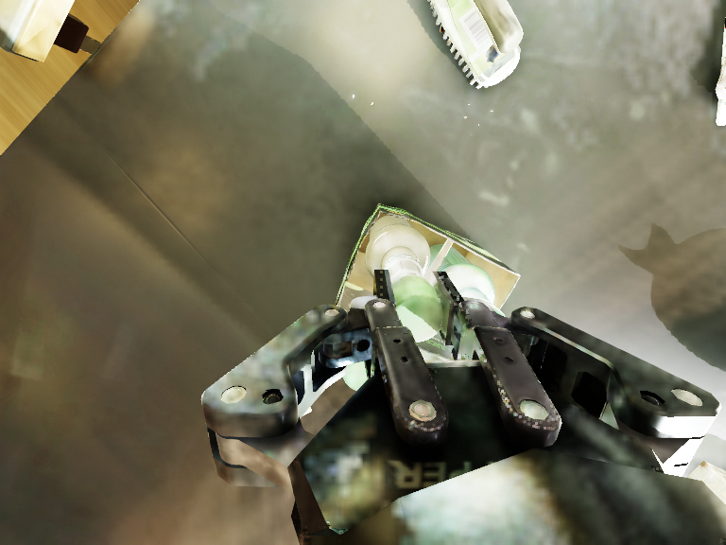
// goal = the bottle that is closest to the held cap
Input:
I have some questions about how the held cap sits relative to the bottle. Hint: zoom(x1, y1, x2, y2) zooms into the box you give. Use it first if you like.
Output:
zoom(370, 230, 470, 330)
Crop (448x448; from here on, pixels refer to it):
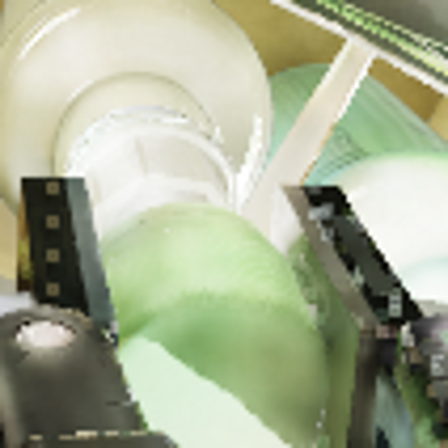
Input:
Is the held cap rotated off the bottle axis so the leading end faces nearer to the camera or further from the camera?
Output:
nearer
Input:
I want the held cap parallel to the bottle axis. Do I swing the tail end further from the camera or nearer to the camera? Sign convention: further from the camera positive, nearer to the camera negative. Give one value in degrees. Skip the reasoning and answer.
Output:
-7.3
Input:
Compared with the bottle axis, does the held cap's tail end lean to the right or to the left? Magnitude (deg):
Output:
0.6° right
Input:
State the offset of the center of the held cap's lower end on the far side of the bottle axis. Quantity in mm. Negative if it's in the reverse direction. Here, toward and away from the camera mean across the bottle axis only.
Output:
1.5
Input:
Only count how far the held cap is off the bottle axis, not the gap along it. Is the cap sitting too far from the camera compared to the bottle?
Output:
Yes
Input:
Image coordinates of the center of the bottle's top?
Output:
(163,251)
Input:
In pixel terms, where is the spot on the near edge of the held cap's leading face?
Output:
(152,205)
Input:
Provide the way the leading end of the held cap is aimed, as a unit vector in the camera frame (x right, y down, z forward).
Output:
[-0.02, -0.39, 0.92]
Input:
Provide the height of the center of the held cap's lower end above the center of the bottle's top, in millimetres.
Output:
13.1
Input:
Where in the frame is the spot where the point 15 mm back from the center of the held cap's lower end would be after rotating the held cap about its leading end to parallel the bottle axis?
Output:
(195,349)
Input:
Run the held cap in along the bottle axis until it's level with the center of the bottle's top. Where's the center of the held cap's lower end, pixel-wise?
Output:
(169,262)
